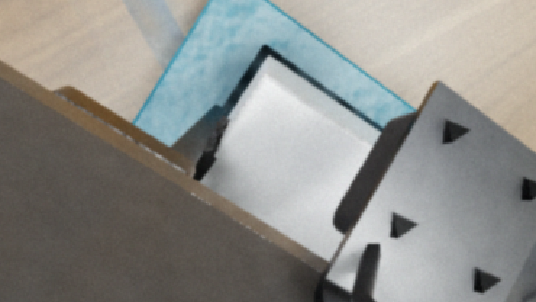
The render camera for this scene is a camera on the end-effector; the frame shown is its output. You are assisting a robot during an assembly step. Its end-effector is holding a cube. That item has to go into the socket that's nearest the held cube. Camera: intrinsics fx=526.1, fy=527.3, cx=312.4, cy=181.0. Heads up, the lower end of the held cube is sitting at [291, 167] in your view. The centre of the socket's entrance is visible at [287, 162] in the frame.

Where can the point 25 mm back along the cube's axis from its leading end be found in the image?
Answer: [293, 186]
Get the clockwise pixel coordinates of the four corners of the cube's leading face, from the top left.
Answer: [268, 54], [401, 146], [311, 267], [181, 189]
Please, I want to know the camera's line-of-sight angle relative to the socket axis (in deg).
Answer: 15
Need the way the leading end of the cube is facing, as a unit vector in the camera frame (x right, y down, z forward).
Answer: [-0.07, -0.30, 0.95]
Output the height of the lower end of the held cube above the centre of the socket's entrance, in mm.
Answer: 9
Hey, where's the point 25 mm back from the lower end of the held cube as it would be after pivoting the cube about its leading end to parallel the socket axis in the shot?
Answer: [296, 185]
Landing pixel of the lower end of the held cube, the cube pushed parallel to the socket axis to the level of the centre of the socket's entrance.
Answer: [290, 162]
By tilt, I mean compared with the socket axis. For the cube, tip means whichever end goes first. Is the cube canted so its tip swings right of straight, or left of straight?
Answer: Right
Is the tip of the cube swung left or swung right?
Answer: It's swung right.
